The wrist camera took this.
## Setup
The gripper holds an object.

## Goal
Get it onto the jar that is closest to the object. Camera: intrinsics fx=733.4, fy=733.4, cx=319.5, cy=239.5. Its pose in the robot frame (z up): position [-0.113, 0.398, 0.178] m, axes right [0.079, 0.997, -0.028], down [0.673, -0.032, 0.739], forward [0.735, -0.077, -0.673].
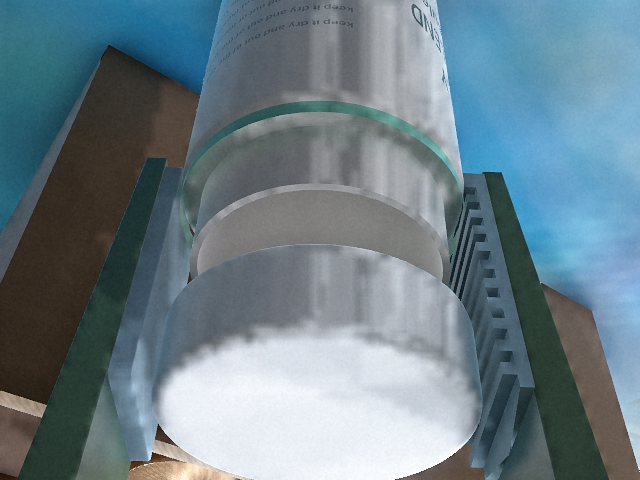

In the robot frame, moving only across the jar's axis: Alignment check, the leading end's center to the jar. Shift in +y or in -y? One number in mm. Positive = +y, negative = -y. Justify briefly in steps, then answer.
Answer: Move right ≈ -0.2 mm, along [0.10, 0.99, 0.00]
Move away from the camera ≈ -7.5 mm, along [0.99, -0.10, 0.00]
y: -0.2 × 0.99 + -7.5 × -0.1 = 0.6 mm
Answer: 0.6
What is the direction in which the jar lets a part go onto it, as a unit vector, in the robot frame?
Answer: [0.00, 0.00, -1.00]
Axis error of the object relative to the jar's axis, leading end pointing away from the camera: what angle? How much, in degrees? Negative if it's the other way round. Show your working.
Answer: Leading end at (318, 338)
10 mm back along its center line: (317, 391)
If it were straight, that would be at (316, 390)
The difference has a component of 0.7 px away from the camera
At about 3.3 px/mm, that's 0.7 / 3.3 = 0.2 mm
Its back end leans asin(0.2 / 10) = 1° that way, so its leading end points toward the camera
Answer: -1
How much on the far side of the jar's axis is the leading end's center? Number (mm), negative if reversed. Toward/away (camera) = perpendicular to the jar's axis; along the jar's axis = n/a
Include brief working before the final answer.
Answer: Leading end at (318, 338), jar at (319, 278)
Gap along the axis ≈ 6.8 mm
Pushed straight on, it lands at (319, 305)
Its miss has a component of 27.6 px away from the camera
Scale that way ≈ 3.67 px/mm
Offset = 27.6 / 3.67 = 7.5 mm
Answer: 7.5
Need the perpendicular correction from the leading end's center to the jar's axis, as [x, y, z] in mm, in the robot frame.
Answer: [-7.5, 0.5, 0.0]
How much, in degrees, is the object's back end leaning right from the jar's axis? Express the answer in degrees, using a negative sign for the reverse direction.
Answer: 0
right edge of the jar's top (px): (450, 282)
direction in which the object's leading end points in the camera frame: [0.02, -0.75, 0.66]
